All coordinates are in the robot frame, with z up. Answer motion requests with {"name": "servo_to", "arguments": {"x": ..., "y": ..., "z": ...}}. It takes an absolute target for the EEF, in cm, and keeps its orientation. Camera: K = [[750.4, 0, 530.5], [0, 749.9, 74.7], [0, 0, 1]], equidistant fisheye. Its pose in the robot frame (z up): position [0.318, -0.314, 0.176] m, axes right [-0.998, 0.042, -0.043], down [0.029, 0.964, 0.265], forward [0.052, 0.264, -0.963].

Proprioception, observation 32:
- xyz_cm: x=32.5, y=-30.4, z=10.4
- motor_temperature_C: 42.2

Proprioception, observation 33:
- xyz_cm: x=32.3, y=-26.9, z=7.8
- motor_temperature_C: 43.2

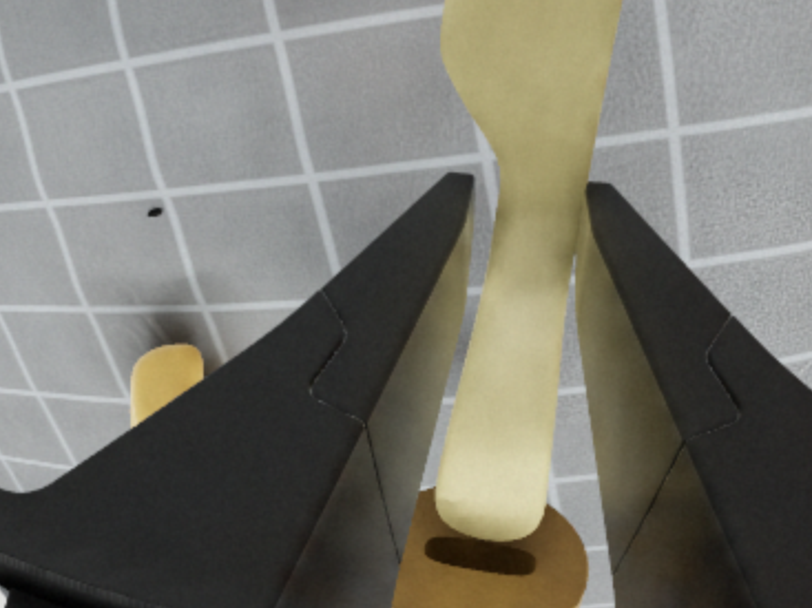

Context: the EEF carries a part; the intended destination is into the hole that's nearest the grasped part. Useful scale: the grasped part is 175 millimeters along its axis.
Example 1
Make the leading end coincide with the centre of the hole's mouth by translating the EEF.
{"name": "servo_to", "arguments": {"x": 32.4, "y": -26.6, "z": 8.2}}
